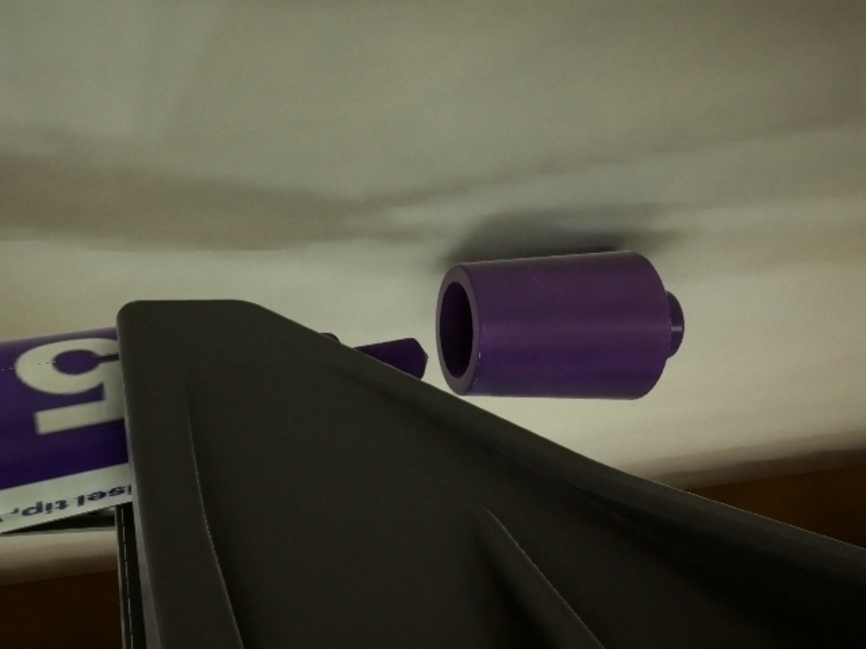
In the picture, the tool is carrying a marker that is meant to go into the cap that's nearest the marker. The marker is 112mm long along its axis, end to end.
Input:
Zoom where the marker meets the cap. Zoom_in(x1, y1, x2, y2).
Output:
zoom_in(280, 190, 560, 470)
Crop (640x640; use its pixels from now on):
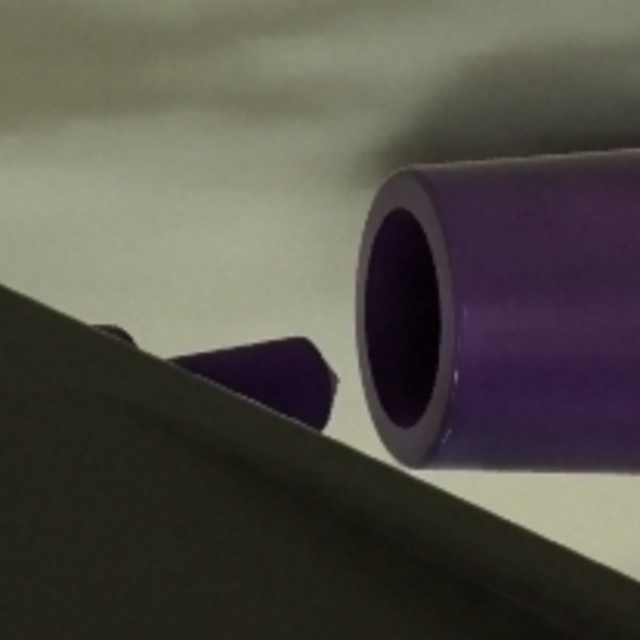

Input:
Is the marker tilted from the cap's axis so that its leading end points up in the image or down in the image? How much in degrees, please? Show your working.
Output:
Leading end at [339, 379]
10 mm back along its center line: [160, 412]
If it were straight, that would be at [143, 386]
The difference has a component of 25.7 px down in the image
At about 20.94 px/mm, that's 25.7 / 20.94 = 1.2 mm
Its rear end leans asin(1.2 / 10) = 7° that way, so its leading end points up in the image
Final answer: Up, 7 degrees

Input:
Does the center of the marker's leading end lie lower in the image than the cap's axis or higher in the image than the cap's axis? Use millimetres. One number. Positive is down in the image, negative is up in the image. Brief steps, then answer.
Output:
Leading end at [339, 379], cap at [400, 318]
Gap along the axis ≈ 3.4 mm
Pushed straight in, it lands at [403, 377]
Its miss has a component of 58.6 px down in the image
Scale that way ≈ 19.78 px/mm
Offset = 58.6 / 19.78 = 3.0 mm
Final answer: +3.0

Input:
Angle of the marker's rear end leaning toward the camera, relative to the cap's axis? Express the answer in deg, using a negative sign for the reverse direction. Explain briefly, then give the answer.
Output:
If it were straight, the marker would be seen about 72° from end-on
It's seen about 59° from end-on
Its rear end leans 72 - 59 = 13° toward the camera, so its leading end points away from the camera
Final answer: +13
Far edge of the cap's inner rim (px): [364, 321]
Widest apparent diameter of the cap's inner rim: 221 px
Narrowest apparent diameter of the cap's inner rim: 76 px
